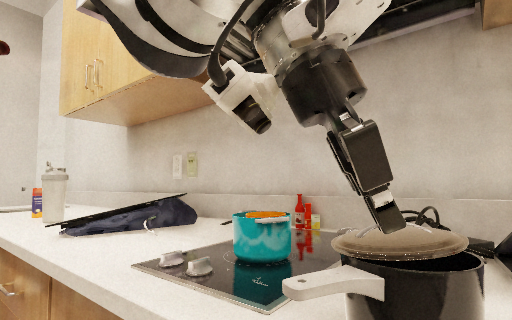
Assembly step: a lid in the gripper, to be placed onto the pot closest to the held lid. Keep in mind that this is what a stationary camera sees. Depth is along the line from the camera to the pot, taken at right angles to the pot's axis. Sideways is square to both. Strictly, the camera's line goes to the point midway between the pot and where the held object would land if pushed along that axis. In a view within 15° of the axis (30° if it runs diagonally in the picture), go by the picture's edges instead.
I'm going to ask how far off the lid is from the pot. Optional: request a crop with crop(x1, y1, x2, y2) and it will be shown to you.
crop(202, 10, 512, 320)
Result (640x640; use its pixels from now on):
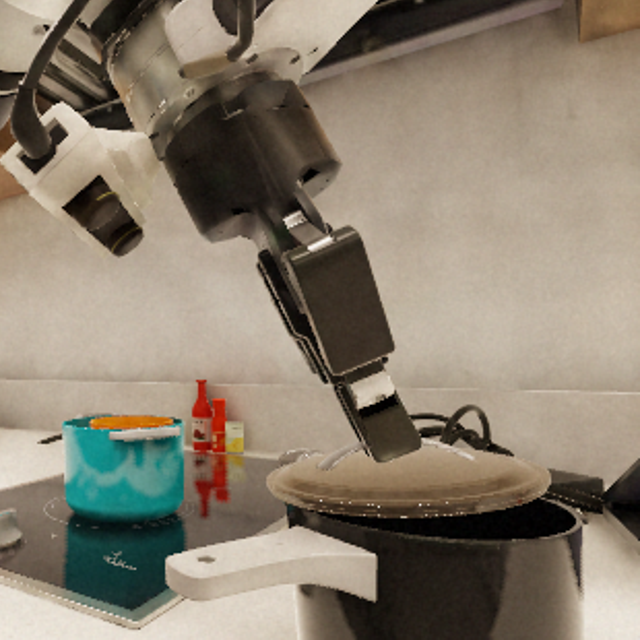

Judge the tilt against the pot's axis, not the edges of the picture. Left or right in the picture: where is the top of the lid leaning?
Left

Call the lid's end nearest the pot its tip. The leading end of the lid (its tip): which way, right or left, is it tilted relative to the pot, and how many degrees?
Right, 6°
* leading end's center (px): (396, 483)
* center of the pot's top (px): (418, 500)
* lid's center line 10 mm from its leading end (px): (392, 460)
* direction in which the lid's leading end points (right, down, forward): [0.11, 0.99, -0.10]
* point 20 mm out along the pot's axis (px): (415, 454)
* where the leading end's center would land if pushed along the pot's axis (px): (397, 499)
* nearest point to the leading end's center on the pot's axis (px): (417, 483)
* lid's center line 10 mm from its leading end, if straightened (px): (395, 460)
